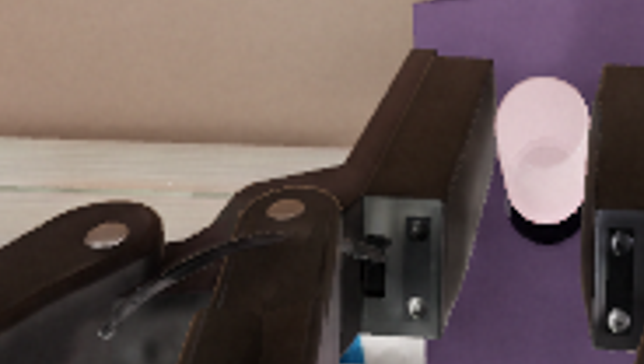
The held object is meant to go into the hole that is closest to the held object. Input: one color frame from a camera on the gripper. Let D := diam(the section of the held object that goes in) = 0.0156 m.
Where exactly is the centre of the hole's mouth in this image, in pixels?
[547, 197]
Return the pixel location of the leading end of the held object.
[546, 179]
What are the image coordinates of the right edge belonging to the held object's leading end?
[587, 175]
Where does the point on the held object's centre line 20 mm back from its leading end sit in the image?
[544, 146]
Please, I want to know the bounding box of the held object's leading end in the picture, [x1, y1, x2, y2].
[506, 137, 586, 223]
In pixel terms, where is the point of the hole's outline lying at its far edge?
[545, 151]
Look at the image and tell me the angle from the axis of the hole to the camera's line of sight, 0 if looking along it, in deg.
15
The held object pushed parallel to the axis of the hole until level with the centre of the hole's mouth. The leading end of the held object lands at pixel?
[546, 183]
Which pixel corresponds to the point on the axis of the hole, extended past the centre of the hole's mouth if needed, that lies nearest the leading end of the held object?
[547, 193]
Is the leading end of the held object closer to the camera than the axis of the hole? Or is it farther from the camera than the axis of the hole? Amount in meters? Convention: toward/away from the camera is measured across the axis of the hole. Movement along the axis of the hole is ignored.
0.0025 m farther
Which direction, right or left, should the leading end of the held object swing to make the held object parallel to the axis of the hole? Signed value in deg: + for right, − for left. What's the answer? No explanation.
0
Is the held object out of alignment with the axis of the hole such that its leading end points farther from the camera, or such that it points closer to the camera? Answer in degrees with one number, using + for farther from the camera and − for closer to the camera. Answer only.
+1
